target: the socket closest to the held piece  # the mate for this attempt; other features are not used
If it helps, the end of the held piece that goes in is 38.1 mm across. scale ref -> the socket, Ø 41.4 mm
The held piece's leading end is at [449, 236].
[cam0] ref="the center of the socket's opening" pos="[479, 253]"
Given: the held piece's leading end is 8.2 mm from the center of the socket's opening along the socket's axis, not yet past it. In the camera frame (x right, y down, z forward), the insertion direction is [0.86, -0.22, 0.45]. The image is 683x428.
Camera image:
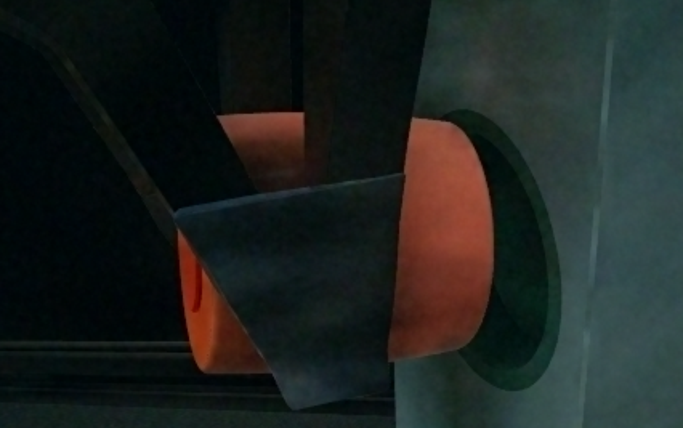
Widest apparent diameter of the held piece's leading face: 229 px
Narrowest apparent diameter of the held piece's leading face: 85 px
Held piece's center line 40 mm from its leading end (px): [190, 247]
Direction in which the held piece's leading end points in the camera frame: [0.92, -0.06, 0.39]
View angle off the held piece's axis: 68°
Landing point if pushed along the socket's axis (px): [493, 227]
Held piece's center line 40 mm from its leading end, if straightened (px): [201, 292]

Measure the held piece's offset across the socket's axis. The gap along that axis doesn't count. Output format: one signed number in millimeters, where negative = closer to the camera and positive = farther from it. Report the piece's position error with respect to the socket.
-6.7

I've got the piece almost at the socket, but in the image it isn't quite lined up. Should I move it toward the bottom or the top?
bottom

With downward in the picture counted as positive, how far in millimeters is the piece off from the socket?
-3.8 mm

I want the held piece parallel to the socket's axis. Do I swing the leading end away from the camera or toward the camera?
Away

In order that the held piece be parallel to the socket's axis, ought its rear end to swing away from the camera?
No
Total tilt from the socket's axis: 10°
